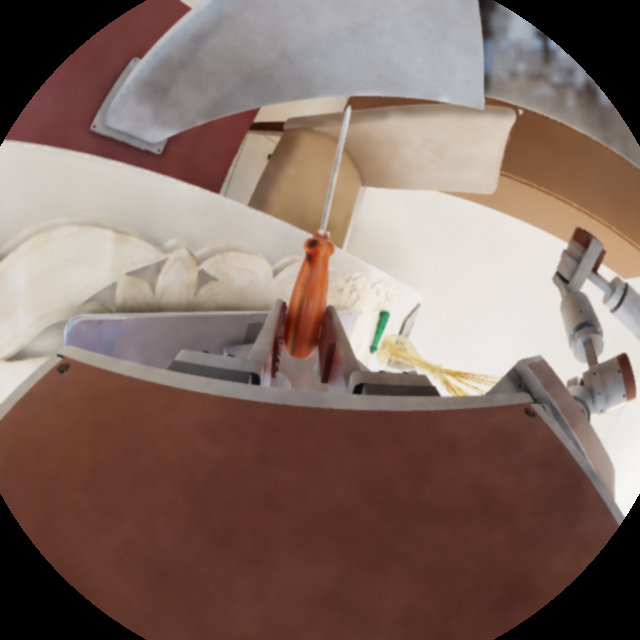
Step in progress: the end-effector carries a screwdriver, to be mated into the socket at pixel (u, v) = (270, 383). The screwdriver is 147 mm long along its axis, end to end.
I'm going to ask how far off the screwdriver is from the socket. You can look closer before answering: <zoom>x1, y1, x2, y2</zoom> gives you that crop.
<zoom>190, 230, 430, 470</zoom>
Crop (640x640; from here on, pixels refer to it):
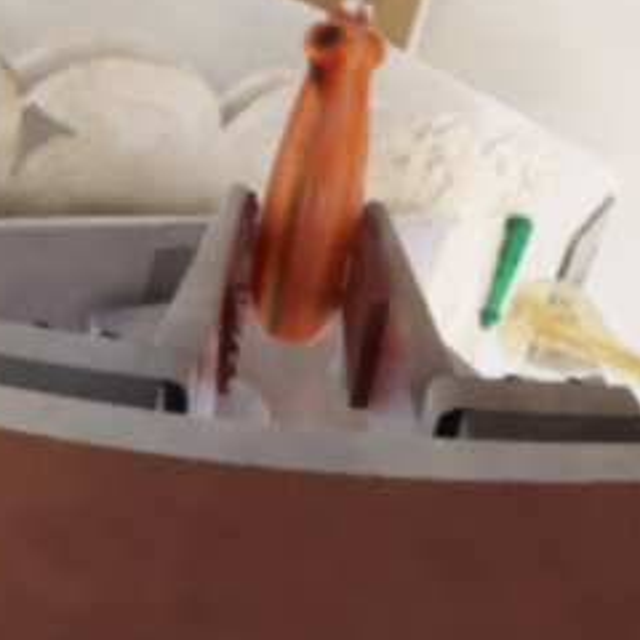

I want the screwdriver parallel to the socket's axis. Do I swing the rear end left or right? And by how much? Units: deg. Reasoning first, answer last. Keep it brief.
Leading end at (287, 337)
50 mm back along its center line: (333, 102)
If it were straight, that would be at (332, 108)
The difference has a component of 1.4 px right
At about 5.33 px/mm, that's 1.4 / 5.33 = 0.3 mm
Its rear end leans asin(0.3 / 50) = 0° that way
=> 0°

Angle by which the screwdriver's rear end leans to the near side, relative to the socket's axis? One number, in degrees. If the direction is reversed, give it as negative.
-9

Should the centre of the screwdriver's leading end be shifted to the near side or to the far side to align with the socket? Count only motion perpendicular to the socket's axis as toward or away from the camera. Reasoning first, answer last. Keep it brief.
Leading end at (287, 337), socket at (213, 408)
Gap along the axis ≈ 15.6 mm
Pushed straight in, it lands at (277, 393)
Its miss has a component of 24.5 px to the far side
Scale that way ≈ 2.88 px/mm
Offset = 24.5 / 2.88 = 8.5 mm
=> near side
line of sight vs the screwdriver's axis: 66°
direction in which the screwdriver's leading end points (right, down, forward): [-0.20, 0.95, 0.26]
